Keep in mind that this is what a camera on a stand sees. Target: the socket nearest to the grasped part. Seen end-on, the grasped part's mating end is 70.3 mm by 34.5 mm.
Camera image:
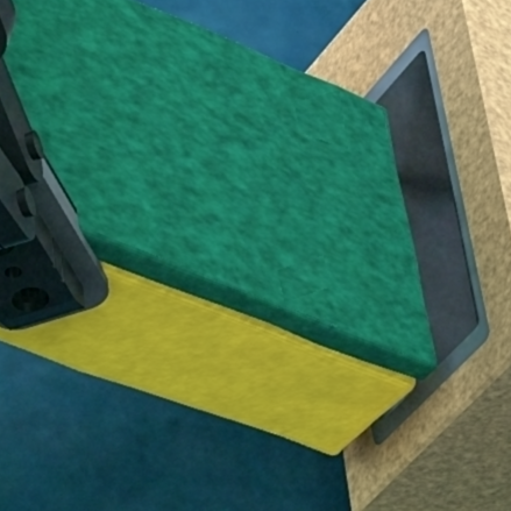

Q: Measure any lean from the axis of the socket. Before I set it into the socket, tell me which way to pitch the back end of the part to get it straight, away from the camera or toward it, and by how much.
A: Away from the camera by 4°
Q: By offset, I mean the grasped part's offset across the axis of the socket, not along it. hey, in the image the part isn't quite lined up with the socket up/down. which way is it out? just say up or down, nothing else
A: down
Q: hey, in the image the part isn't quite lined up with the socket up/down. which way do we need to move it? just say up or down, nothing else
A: up
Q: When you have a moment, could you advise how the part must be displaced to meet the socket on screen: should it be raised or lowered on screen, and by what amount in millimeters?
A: Raised, 11 mm
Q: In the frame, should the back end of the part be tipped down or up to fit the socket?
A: down
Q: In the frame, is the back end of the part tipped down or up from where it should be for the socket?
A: up
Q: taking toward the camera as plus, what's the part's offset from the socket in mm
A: -3 mm
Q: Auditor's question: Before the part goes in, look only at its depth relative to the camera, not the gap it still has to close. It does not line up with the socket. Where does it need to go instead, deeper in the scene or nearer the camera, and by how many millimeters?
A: Nearer the camera, 3 mm
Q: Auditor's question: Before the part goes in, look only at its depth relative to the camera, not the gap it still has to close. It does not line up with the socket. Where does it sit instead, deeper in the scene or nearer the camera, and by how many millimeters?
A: Deeper in the scene, 3 mm
